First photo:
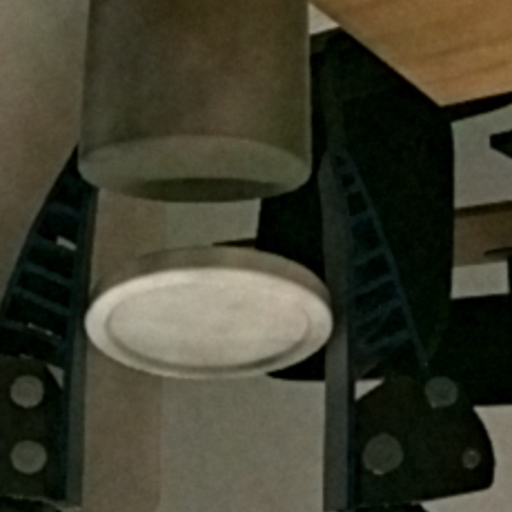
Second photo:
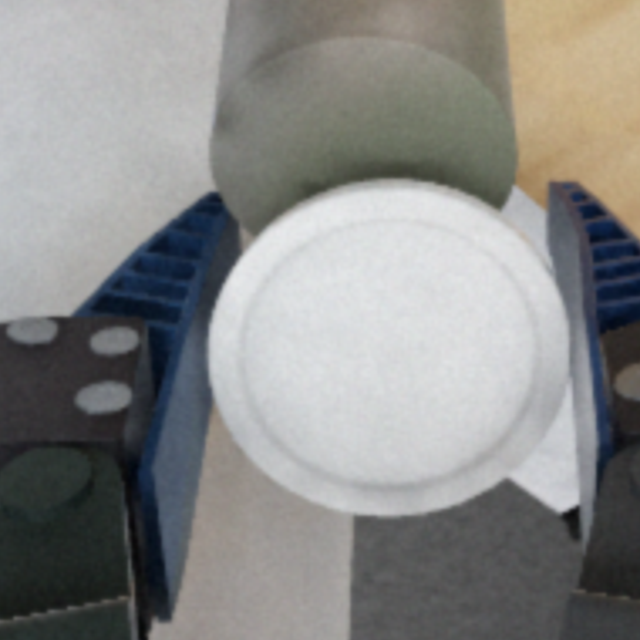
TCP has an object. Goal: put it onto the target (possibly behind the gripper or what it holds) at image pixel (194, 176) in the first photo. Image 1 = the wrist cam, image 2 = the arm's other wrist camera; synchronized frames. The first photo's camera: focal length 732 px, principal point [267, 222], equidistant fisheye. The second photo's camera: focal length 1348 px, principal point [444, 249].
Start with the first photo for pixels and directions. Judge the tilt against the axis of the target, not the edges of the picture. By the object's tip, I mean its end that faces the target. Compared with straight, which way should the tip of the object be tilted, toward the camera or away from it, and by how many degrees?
Toward the camera, 21.8°

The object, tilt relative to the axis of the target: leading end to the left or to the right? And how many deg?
Right, 0.5 deg

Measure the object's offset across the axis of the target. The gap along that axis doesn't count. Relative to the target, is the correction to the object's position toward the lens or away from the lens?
Toward the lens

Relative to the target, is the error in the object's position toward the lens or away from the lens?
Away from the lens

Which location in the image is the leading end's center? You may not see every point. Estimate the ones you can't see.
[209, 308]

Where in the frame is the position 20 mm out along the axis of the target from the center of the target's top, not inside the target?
[192, 296]

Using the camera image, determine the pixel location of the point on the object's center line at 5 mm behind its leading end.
[209, 334]

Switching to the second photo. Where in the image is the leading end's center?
[391, 343]

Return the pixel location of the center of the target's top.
[364, 166]

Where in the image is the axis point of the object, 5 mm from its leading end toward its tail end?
[390, 362]

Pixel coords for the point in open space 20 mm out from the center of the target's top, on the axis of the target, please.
[363, 278]

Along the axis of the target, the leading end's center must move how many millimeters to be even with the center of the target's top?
21 mm

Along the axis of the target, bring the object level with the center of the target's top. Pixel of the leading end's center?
[390, 226]

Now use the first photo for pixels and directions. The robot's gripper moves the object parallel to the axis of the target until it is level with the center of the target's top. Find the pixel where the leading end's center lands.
[210, 192]
